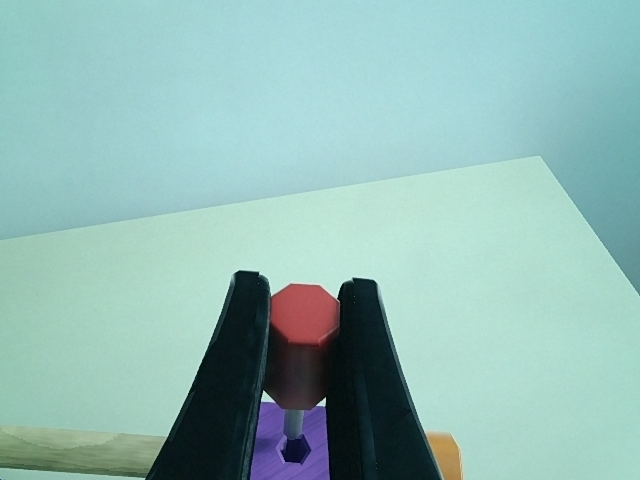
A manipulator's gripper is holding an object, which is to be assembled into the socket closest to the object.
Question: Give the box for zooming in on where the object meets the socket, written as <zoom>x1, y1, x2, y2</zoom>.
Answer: <zoom>230, 360, 350, 480</zoom>
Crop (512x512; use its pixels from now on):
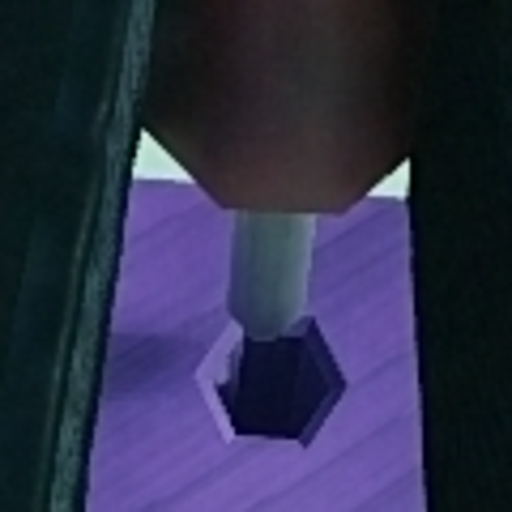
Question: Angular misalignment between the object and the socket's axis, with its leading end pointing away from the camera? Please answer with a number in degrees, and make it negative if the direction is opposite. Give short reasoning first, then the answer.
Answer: Leading end at (263, 323)
30 mm back along its center line: (293, 25)
If it were straight, that would be at (300, 67)
The difference has a component of 40.7 px away from the camera
At about 20.51 px/mm, that's 40.7 / 20.51 = 2.0 mm
Its rear end leans asin(2.0 / 30) = 4° that way, so its leading end points towards the camera
Final answer: -4
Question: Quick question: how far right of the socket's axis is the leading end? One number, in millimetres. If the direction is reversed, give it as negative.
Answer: -0.8
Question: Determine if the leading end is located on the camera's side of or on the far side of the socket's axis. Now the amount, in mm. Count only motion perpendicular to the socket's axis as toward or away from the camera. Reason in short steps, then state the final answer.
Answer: Leading end at (263, 323), socket at (270, 379)
Gap along the axis ≈ 3.1 mm
Pushed straight in, it lands at (260, 345)
Its miss has a component of 31.4 px away from the camera
Scale that way ≈ 18.37 px/mm
Offset = 31.4 / 18.37 = 1.7 mm
Final answer: Far side, 1.7 mm
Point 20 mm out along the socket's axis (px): (294, 227)
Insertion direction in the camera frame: [-0.09, 0.62, 0.78]
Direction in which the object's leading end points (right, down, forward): [-0.08, 0.67, 0.73]
